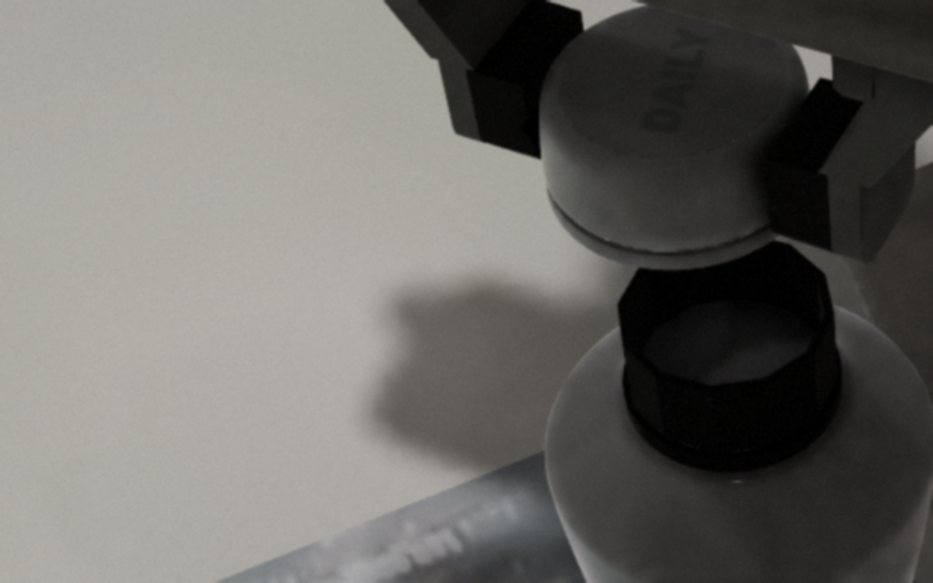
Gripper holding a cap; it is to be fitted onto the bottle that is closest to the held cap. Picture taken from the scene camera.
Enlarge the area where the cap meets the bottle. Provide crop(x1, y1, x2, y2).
crop(403, 53, 933, 583)
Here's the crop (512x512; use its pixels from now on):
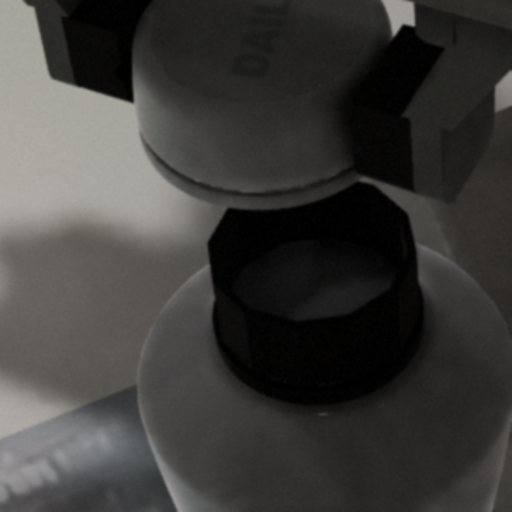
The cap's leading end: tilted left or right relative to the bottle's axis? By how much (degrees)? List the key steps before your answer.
Leading end at [269, 117]
10 mm back along its center line: [264, 69]
If it were straight, that would be at [263, 70]
The difference has a component of 0.5 px right
At about 6.68 px/mm, that's 0.5 / 6.68 = 0.1 mm
Its top leans asin(0.1 / 10) = 1° that way, so its leading end points left
So: Left, 1 degree
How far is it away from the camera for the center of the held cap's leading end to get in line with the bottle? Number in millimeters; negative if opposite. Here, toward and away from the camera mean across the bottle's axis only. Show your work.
Leading end at [269, 117], bottle at [310, 247]
Gap along the axis ≈ 31.9 mm
Pushed straight on, it lands at [285, 256]
Its miss has a component of 6.3 px closer to the camera
Scale that way ≈ 4.47 px/mm
Offset = 6.3 / 4.47 = 1.4 mm
So: +1.4
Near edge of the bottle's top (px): [320, 326]
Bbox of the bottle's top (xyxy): [207, 173, 416, 327]
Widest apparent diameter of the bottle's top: 209 px
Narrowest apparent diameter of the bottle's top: 151 px
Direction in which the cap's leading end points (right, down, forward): [0.15, 0.68, 0.71]
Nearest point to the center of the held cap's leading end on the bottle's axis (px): [295, 108]
